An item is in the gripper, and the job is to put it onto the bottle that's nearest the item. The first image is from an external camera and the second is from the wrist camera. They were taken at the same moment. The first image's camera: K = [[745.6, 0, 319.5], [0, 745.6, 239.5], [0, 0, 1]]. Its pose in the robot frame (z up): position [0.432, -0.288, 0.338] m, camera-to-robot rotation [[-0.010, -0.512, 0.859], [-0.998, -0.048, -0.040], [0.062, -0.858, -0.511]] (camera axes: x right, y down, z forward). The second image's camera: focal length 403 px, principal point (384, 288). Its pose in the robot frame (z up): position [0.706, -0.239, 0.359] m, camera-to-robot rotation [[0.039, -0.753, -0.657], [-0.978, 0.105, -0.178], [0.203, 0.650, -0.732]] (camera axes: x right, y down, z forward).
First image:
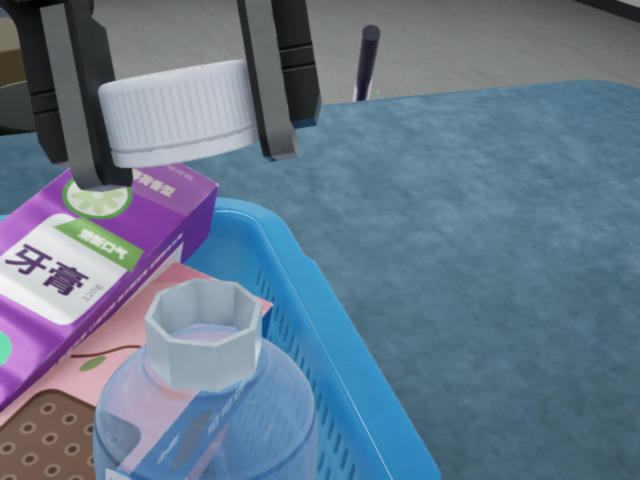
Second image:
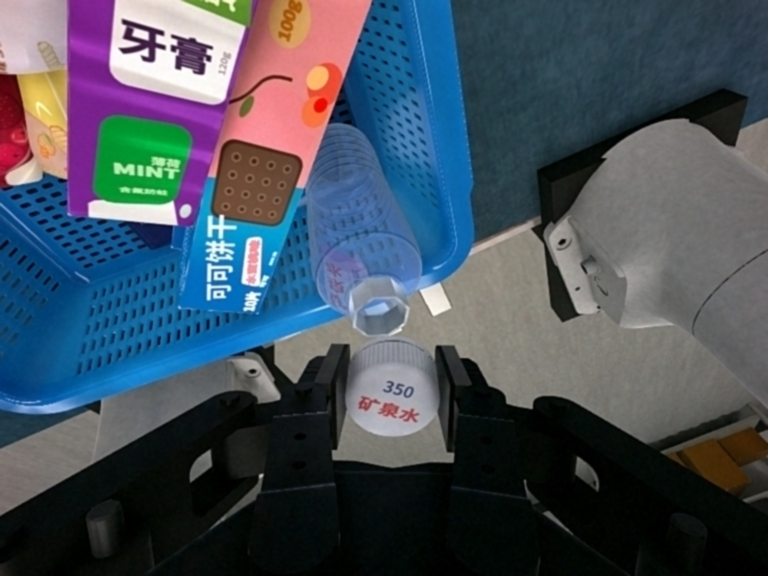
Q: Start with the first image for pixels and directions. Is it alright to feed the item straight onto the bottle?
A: No. Swing the item's rear end 10.5 degrees right and 16.5 degrees towards the camera, pivoting on its leading end. Move the item 2.4 mm right and 8.8 mm towards the camera. Then push it straight on.

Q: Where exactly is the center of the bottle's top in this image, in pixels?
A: (205, 310)

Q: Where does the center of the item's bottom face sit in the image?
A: (190, 150)

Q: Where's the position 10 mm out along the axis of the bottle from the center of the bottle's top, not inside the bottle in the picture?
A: (204, 274)

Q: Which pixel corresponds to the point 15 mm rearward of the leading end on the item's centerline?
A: (175, 81)

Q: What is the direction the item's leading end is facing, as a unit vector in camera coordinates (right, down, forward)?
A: [0.16, 0.95, 0.27]

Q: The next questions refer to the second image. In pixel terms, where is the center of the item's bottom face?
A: (392, 371)

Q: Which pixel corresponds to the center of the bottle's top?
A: (381, 317)

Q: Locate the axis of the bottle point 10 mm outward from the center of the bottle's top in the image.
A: (385, 333)

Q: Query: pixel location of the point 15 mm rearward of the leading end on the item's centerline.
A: (392, 399)

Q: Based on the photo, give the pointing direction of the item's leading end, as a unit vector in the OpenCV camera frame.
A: [0.01, -0.45, 0.89]

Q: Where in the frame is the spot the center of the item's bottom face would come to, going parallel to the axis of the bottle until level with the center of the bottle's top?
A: (374, 305)

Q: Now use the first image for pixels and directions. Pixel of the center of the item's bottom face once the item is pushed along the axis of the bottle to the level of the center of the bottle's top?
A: (194, 289)

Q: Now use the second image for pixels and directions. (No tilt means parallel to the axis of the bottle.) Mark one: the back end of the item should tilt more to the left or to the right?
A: right
